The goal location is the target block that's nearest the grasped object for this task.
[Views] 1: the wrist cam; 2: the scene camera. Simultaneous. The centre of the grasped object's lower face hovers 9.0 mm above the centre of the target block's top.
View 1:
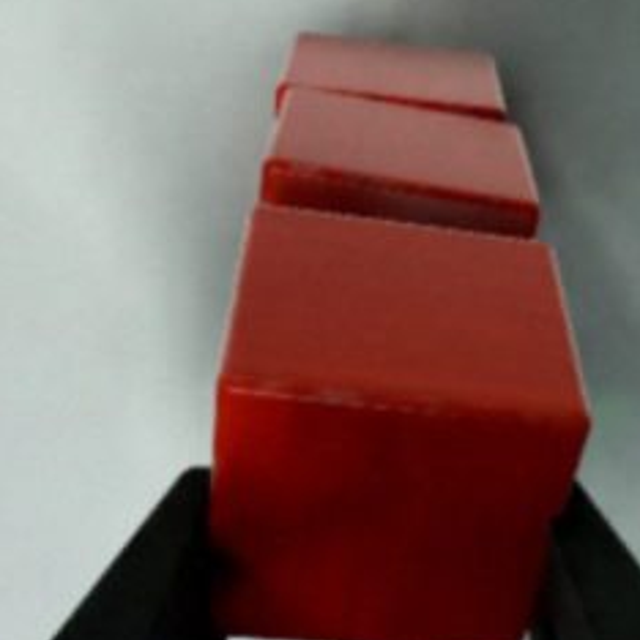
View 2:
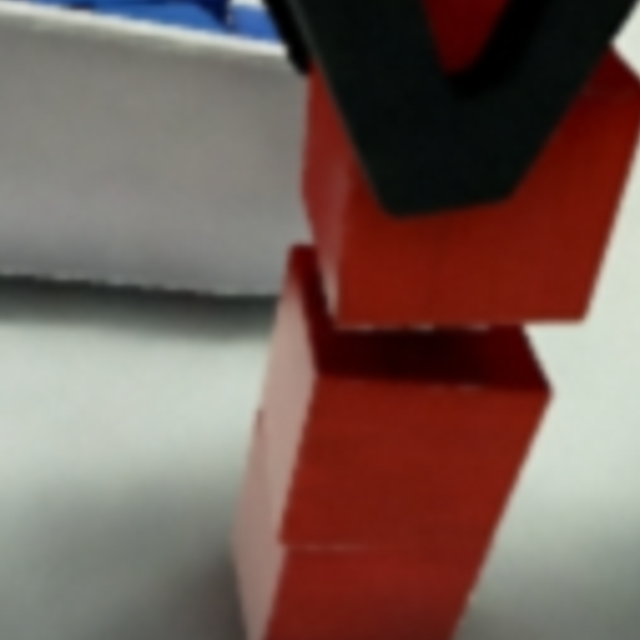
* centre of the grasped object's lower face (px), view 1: x=385, y=344
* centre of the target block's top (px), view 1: x=384, y=310
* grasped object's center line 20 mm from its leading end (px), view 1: x=385, y=460
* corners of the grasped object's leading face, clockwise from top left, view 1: x=250, y=198, x=554, y=239, x=496, y=465, x=233, y=438
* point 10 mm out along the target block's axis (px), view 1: x=382, y=349
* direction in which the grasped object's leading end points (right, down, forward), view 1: [-0.06, -0.63, 0.77]
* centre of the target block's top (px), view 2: x=417, y=311
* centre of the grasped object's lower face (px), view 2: x=434, y=256
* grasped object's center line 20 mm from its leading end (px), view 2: x=459, y=116
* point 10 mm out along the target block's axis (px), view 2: x=435, y=248
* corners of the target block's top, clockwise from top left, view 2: x=289, y=238, x=496, y=260, x=559, y=392, x=317, y=375
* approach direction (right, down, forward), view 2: [-0.22, 0.78, 0.58]
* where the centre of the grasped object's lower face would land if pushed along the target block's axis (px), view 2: x=418, y=312
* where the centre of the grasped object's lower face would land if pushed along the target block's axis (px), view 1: x=386, y=309
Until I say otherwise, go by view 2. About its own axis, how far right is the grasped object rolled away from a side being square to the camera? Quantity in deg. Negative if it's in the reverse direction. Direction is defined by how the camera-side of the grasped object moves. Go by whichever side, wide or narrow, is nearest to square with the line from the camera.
18
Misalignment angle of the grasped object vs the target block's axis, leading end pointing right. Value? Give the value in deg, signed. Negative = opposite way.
6
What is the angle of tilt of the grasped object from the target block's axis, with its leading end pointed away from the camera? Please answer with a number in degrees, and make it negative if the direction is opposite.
4
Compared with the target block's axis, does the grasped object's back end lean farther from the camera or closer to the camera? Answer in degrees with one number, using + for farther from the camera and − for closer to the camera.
-4
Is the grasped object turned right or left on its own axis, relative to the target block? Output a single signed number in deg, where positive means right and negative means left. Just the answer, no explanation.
1
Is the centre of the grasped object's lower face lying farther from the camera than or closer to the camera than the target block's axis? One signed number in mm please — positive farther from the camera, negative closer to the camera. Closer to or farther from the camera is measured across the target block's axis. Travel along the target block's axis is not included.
-0.2
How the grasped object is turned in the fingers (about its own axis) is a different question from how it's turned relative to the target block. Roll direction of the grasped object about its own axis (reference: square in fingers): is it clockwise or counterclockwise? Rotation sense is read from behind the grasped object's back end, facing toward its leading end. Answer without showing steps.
clockwise
